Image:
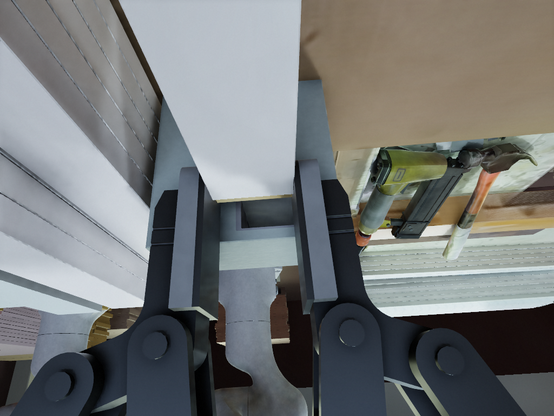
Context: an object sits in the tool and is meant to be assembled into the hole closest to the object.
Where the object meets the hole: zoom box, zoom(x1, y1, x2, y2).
zoom(140, 20, 410, 290)
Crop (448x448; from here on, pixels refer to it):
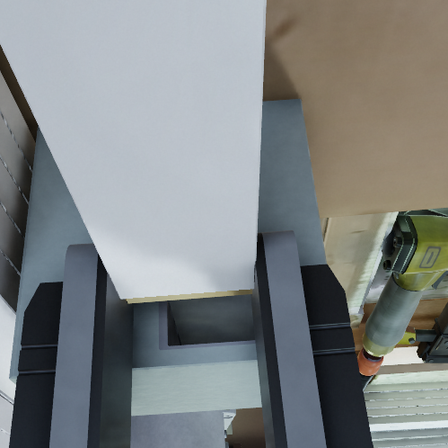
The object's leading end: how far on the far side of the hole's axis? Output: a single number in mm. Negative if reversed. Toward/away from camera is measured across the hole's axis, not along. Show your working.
Leading end at (189, 287), hole at (228, 318)
Gap along the axis ≈ 8.4 mm
Pushed straight in, it lands at (193, 308)
Its miss has a component of 14.9 px further from the camera
Scale that way ≈ 4.69 px/mm
Offset = 14.9 / 4.69 = 3.2 mm
=> 3.2
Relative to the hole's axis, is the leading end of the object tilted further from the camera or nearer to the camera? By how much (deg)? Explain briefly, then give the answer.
If it were straight, the object would be seen about 29° from end-on
It's seen about 27° from end-on
Its rear end leans 29 - 27 = 2° nearer to the camera, so its leading end points further from the camera
=> 2° further
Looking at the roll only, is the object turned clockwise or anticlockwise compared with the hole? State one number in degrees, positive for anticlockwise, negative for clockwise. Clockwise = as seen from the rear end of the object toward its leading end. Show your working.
Across its leading end, its midline runs from (127, 292) to (252, 282)
Matched to the hole, that would run from (127, 291) to (252, 283)
So it's rolled about 1° anticlockwise
=> 1
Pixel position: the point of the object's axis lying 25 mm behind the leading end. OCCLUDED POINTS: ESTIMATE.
(173, 207)
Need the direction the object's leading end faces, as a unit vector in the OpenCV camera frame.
[0.03, 0.40, 0.91]
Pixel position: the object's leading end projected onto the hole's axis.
(226, 297)
